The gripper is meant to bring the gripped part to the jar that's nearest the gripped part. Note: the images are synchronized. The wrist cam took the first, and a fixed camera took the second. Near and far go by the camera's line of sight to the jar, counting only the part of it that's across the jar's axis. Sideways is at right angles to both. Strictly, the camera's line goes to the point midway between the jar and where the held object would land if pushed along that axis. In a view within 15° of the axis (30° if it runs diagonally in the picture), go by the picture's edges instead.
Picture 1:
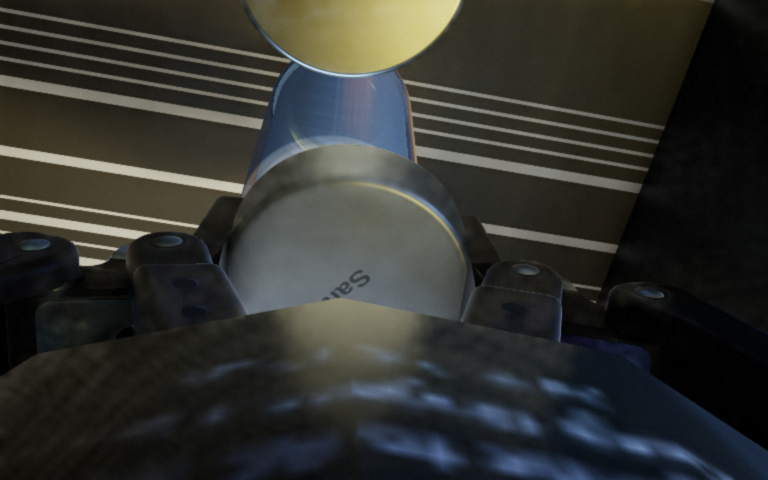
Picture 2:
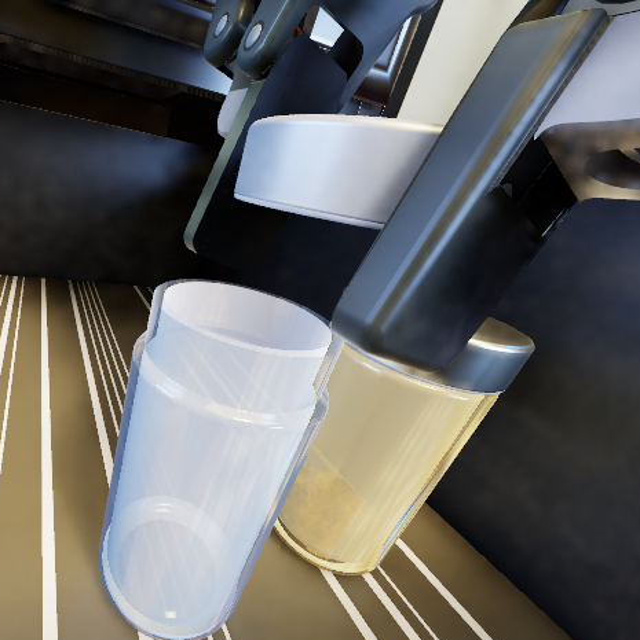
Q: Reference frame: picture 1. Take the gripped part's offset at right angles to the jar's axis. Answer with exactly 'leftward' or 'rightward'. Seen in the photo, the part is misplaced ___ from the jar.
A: rightward
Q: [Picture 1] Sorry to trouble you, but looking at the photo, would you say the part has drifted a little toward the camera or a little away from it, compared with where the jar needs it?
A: toward
